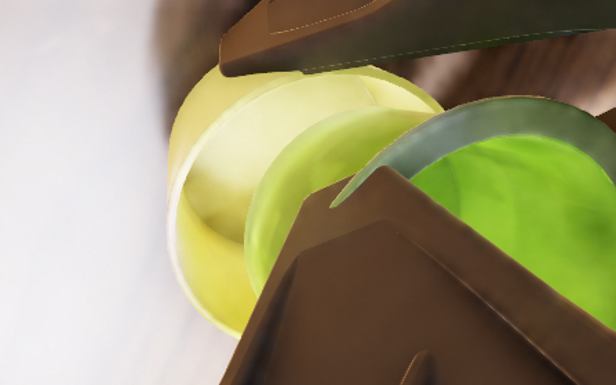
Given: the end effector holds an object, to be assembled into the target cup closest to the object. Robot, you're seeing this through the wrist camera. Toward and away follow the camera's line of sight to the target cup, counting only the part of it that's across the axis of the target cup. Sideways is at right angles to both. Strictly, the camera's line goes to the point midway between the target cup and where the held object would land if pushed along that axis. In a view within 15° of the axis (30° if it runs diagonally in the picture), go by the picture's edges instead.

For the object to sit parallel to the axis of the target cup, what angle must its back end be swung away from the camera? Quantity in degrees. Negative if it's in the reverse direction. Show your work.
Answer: Leading end at (359, 228)
10 mm back along its center line: (391, 250)
If it were straight, that would be at (382, 260)
The difference has a component of 1.9 px nearer to the camera
At about 5.36 px/mm, that's 1.9 / 5.36 = 0.4 mm
Its back end leans asin(0.4 / 10) = 2° that way, so its leading end points further from the camera
So: 2

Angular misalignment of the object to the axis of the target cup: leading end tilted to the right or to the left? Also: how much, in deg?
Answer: Left, 10°

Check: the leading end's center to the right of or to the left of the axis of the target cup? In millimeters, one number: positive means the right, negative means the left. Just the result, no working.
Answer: 3.5
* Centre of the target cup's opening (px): (328, 220)
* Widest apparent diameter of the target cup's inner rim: 301 px
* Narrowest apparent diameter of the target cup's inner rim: 254 px
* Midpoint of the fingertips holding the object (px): (477, 294)
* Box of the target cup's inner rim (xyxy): [176, 75, 463, 345]
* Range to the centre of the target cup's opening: 14.3 cm
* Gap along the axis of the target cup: 6.9 mm
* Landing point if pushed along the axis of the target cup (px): (345, 208)
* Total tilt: 11°
